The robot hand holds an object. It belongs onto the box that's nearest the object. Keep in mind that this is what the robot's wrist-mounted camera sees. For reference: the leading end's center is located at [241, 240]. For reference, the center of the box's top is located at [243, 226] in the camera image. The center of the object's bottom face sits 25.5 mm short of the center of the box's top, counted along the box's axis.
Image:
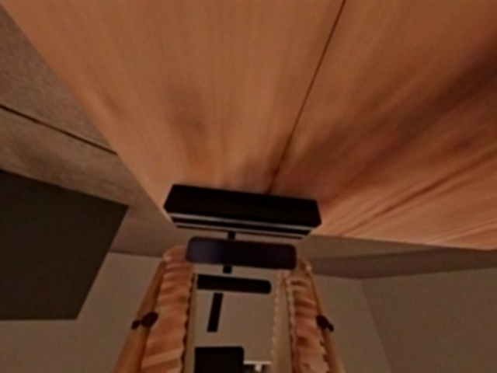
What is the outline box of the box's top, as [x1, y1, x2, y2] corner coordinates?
[162, 207, 322, 239]

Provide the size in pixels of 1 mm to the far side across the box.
0.3

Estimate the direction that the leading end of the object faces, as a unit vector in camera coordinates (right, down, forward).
[0.07, -0.93, 0.37]

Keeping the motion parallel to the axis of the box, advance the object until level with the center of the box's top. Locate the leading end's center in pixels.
[243, 214]

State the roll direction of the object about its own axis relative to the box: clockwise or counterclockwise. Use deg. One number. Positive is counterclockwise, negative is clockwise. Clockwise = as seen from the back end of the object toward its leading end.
-0.7

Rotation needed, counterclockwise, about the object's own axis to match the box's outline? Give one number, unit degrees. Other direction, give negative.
0.7

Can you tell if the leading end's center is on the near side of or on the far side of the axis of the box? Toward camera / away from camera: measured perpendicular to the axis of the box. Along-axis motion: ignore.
near side

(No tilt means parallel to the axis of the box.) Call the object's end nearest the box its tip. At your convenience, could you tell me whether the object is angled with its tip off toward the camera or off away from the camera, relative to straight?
Toward

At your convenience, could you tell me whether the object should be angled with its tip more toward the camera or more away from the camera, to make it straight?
Away
